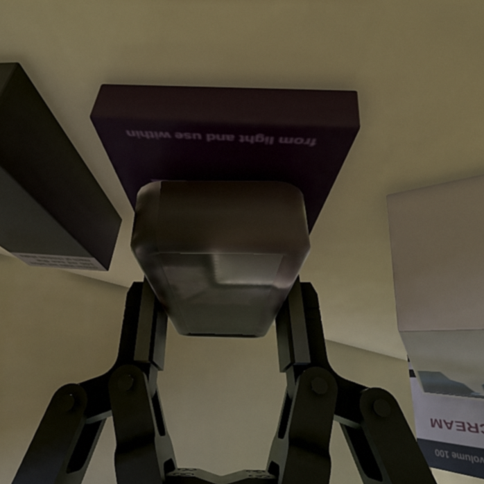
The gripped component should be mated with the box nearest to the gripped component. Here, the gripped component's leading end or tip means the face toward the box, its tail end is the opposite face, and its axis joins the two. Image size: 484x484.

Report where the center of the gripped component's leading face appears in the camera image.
[221, 260]

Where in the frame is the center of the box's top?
[222, 254]

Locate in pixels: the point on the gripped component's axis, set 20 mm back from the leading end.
[220, 308]

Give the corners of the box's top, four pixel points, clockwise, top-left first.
[80, 114], [363, 126], [276, 308], [174, 298]

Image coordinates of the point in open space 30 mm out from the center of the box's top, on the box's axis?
[214, 323]

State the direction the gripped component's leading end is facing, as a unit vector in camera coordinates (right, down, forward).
[0.03, -0.91, 0.42]

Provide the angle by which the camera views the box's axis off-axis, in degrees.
65 deg

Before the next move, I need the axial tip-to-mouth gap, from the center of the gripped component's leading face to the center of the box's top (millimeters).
5.7 mm

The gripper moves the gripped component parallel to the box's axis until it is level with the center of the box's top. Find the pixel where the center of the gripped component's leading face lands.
[222, 248]

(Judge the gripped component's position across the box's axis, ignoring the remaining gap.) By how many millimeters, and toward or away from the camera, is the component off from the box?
6.5 mm toward the camera.

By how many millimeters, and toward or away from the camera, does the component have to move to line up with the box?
6.5 mm away from the camera.

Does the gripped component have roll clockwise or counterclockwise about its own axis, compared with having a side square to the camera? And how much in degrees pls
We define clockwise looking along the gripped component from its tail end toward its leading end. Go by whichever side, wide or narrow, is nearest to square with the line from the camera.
0 deg

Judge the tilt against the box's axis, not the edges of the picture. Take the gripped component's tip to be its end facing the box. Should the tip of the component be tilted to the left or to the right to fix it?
The tip should be tilted to the right.

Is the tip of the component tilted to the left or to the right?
The tip is tilted to the left.

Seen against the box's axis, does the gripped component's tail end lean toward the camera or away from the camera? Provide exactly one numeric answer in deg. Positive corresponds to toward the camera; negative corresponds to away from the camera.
2

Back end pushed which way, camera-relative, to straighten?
Away from the camera.

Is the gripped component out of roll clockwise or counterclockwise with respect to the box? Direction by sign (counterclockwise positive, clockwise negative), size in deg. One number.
-1

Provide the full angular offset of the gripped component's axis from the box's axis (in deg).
5 deg
